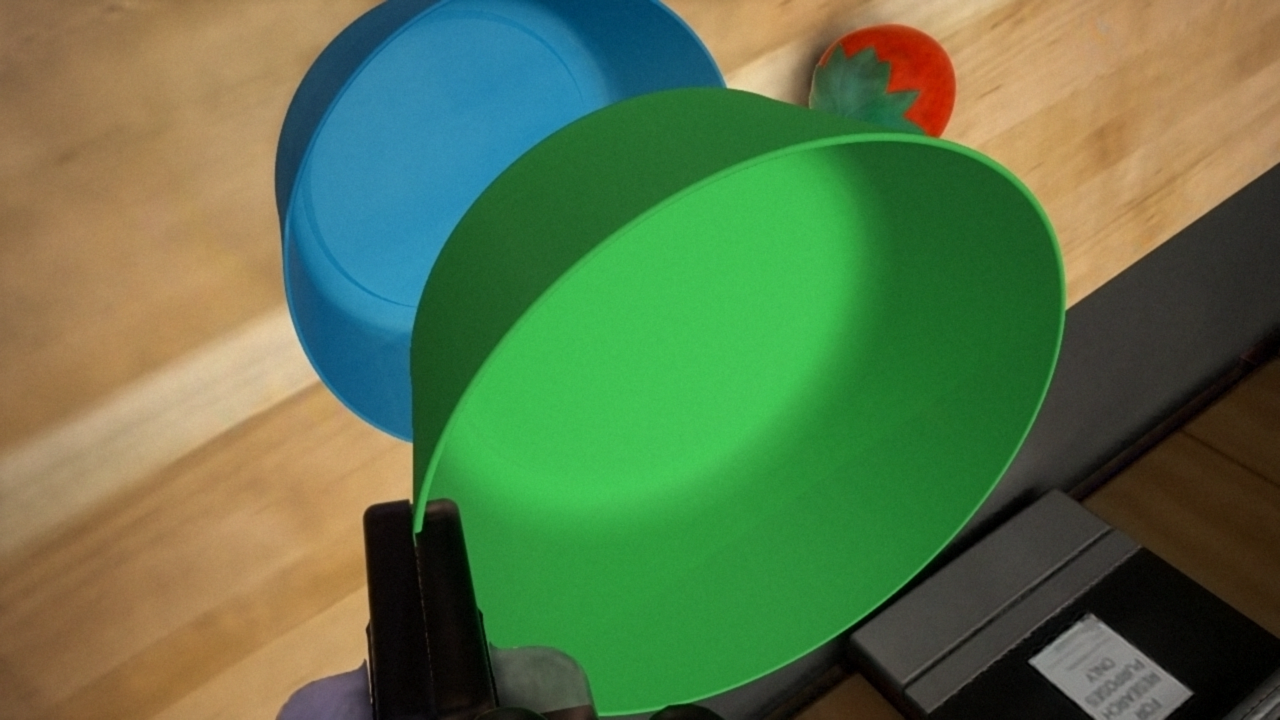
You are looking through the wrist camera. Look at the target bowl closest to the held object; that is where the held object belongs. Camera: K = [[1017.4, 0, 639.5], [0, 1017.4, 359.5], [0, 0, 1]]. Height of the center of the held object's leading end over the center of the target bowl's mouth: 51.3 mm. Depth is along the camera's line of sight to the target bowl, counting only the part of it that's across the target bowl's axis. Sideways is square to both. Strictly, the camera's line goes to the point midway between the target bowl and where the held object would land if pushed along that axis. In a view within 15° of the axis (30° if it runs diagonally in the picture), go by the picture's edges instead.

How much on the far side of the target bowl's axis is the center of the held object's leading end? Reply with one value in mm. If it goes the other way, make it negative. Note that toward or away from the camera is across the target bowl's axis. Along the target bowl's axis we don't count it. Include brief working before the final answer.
Leading end at (648, 317), target bowl at (538, 235)
Gap along the axis ≈ 51.3 mm
Pushed straight in, it lands at (527, 221)
Its miss has a component of 17.5 px toward the camera
Scale that way ≈ 3.45 px/mm
Offset = 17.5 / 3.45 = 5.1 mm
Answer: -5.1
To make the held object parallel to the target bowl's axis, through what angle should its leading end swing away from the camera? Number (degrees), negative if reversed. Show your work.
If it were straight, the held object would be seen about 45° from end-on
It's seen about 43° from end-on
Its tail end leans 45 - 43 = 2° toward the camera, so its leading end points away from the camera
Answer: -2
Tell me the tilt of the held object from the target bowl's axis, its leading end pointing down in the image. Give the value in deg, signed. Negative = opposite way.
-9
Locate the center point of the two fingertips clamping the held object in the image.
(416, 541)
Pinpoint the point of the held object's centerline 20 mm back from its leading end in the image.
(694, 375)
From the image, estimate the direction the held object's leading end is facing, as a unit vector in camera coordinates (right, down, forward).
[-0.42, -0.57, 0.71]
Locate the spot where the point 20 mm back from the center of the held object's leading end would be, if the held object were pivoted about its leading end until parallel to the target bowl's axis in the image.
(708, 364)
